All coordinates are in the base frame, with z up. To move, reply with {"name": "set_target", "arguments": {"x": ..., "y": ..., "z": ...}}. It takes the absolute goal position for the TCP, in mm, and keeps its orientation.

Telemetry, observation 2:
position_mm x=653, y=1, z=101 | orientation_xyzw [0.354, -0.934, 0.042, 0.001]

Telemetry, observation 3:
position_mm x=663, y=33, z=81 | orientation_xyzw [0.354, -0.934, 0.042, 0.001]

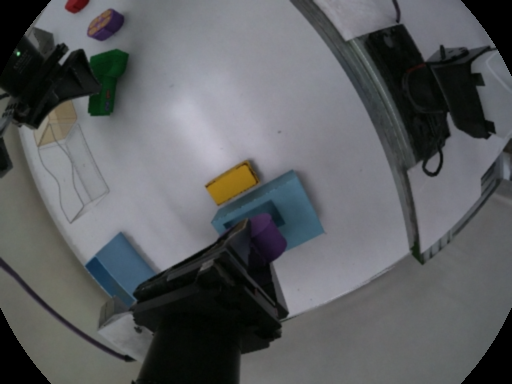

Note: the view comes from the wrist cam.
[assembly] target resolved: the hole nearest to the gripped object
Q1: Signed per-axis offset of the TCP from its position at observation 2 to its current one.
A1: x=10, y=32, z=-20
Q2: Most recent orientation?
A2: [0.354, -0.934, 0.042, 0.001]
